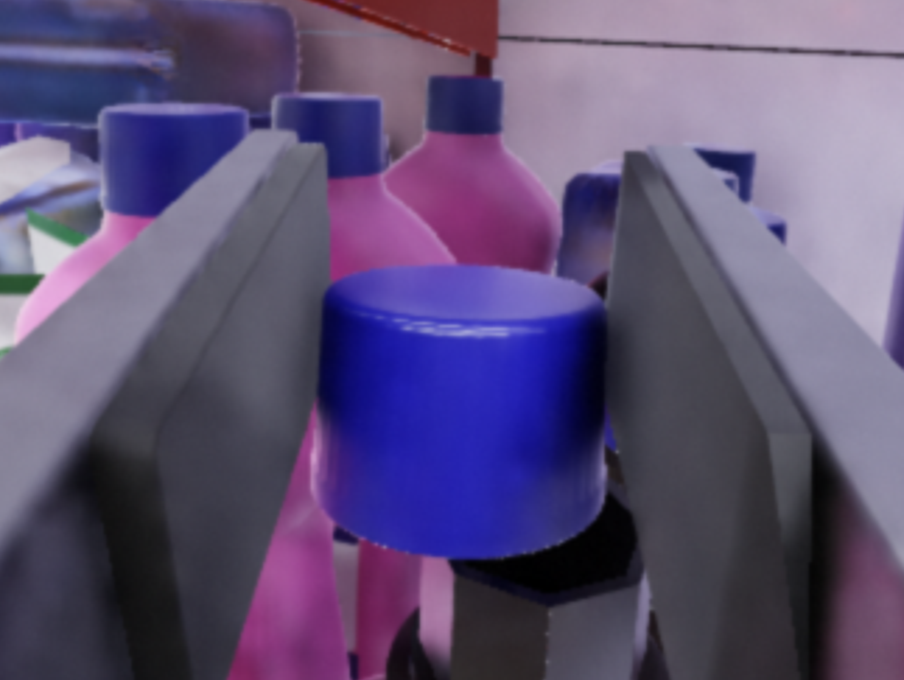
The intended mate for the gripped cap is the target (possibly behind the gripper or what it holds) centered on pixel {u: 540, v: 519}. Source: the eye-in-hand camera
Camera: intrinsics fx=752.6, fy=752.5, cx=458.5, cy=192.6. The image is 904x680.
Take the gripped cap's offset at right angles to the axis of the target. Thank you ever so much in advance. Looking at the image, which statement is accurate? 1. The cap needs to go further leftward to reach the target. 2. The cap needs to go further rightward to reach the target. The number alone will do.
2
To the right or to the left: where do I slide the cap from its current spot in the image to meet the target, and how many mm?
To the right, 8 mm
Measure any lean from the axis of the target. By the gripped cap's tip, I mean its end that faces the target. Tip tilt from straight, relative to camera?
7° toward the camera.
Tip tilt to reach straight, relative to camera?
7° away from the camera.
